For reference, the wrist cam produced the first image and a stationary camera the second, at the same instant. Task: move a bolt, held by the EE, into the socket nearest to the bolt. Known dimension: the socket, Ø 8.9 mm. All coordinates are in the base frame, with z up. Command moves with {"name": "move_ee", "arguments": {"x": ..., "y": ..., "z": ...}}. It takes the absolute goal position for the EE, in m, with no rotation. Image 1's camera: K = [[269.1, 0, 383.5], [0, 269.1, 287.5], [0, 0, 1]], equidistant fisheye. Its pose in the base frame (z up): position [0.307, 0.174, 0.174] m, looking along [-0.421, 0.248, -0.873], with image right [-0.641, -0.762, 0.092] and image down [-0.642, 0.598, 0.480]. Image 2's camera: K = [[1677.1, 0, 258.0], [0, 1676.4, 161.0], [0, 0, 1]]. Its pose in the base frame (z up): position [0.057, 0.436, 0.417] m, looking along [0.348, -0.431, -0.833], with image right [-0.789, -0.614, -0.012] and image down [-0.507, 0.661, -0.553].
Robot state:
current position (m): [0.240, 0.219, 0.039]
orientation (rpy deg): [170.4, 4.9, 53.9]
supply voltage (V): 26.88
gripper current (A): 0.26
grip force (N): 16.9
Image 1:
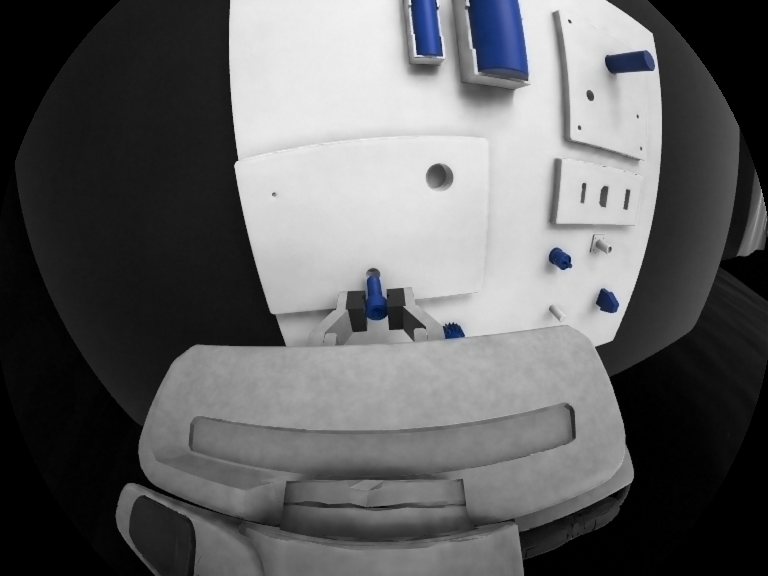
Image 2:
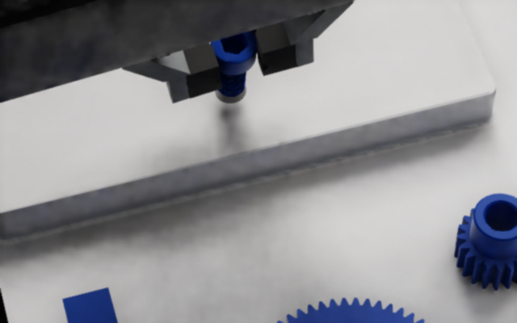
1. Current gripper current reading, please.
0.26 A

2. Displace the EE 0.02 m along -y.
{"name": "move_ee", "arguments": {"x": 0.240, "y": 0.199, "z": 0.039}}
